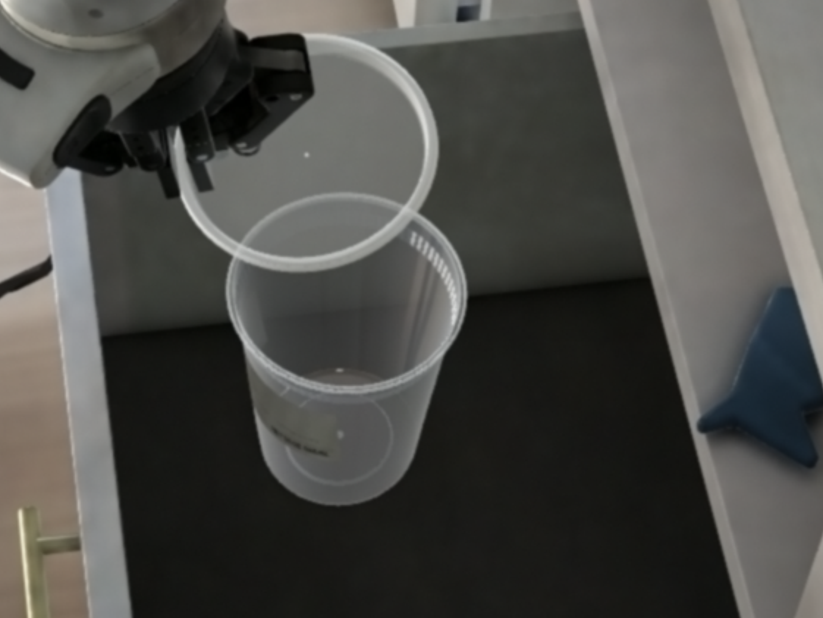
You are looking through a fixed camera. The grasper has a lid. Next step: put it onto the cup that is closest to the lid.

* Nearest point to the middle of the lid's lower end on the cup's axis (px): [353, 148]
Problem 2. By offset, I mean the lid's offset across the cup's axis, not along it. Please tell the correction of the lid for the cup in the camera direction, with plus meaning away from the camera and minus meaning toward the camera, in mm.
+4.7 mm
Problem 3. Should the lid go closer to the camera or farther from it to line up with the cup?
Farther
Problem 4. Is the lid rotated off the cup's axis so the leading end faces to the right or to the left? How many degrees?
Right, 7°
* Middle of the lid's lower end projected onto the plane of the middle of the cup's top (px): [303, 295]
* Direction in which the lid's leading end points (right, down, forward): [0.08, 0.42, 0.91]
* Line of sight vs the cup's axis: 34°
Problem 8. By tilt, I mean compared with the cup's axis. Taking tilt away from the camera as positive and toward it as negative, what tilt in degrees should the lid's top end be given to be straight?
+11°
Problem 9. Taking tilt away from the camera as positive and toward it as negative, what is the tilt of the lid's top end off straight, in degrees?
-11°
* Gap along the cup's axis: 112.1 mm
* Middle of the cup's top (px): [346, 289]
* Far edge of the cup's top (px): [349, 192]
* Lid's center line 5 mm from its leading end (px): [305, 149]
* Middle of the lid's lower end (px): [306, 154]
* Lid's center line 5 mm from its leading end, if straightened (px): [306, 148]
